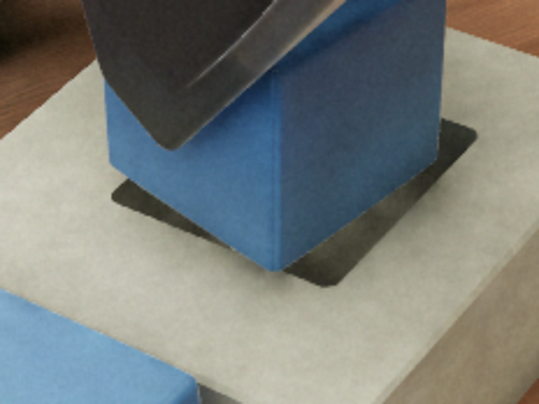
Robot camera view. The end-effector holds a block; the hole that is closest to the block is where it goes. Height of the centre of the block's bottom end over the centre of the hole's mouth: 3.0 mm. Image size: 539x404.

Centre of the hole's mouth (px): (295, 165)
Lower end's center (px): (272, 162)
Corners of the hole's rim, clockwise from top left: (105, 198), (263, 54), (483, 132), (331, 291)
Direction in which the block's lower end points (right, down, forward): [0.01, 0.77, 0.64]
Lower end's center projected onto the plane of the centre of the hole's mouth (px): (274, 182)
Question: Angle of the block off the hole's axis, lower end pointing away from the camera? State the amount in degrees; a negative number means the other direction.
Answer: 2
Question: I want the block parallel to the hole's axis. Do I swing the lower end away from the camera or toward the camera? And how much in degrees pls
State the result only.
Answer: 2° toward
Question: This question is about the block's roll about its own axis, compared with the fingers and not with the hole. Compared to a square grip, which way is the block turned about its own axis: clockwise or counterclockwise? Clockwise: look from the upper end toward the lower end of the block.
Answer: Clockwise
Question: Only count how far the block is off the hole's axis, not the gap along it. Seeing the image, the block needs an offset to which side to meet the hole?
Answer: The right
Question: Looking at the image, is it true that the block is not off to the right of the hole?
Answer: Yes
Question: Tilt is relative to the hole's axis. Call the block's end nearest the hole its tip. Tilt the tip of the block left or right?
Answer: Right
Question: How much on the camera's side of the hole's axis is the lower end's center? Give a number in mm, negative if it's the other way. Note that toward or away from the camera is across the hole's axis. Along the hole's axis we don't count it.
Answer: 3
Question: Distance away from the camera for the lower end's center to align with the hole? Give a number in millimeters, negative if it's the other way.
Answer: 3
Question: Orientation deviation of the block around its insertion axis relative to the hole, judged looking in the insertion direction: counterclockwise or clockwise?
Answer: clockwise
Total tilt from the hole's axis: 5°
